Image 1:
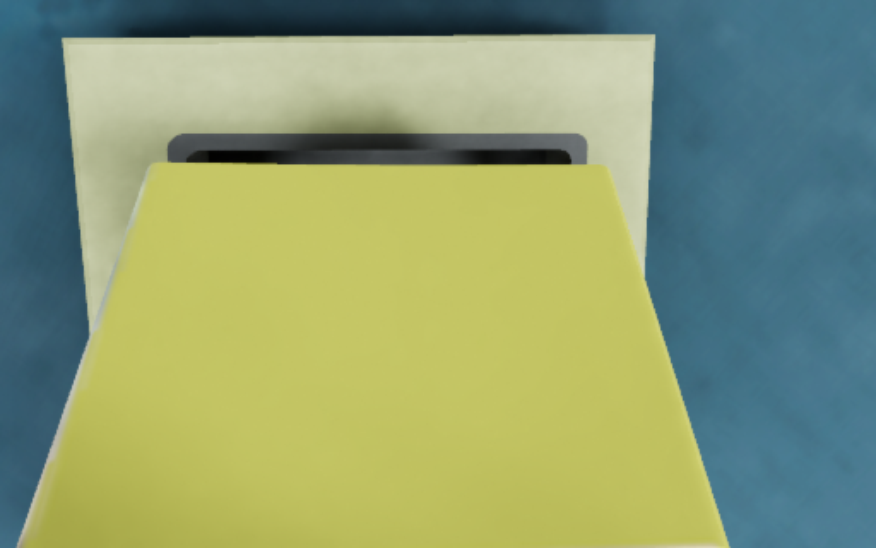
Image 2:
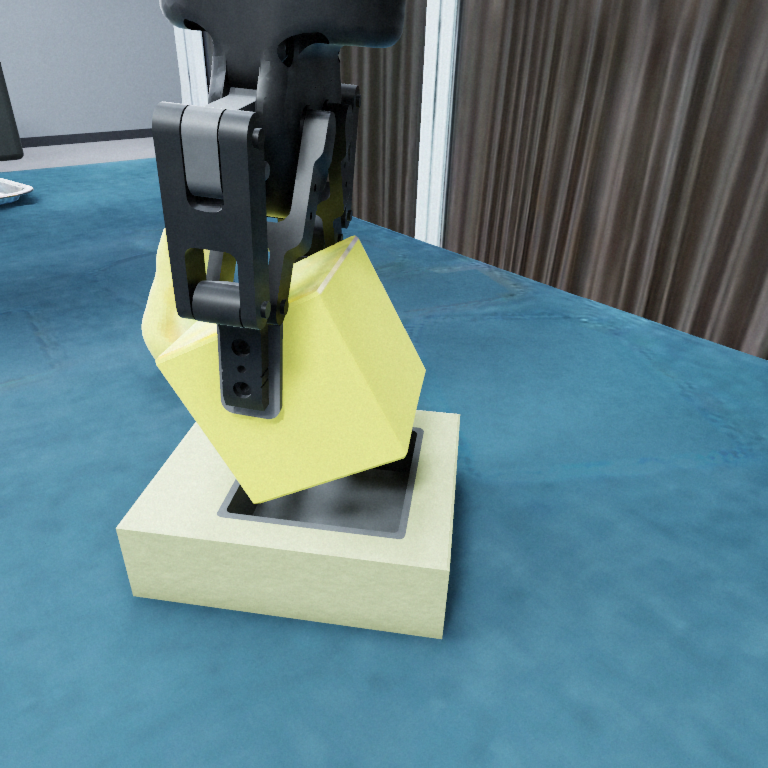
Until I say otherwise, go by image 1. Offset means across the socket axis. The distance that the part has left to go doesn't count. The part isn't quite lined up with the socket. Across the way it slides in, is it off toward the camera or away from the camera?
toward

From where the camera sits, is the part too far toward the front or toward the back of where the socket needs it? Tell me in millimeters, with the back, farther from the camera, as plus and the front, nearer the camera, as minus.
-7.7 mm

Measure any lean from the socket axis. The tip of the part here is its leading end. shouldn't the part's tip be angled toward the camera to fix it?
no

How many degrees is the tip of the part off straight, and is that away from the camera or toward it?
28°, toward the camera

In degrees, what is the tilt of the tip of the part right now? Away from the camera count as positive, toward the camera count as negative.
-28°

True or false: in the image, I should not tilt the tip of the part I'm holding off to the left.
False
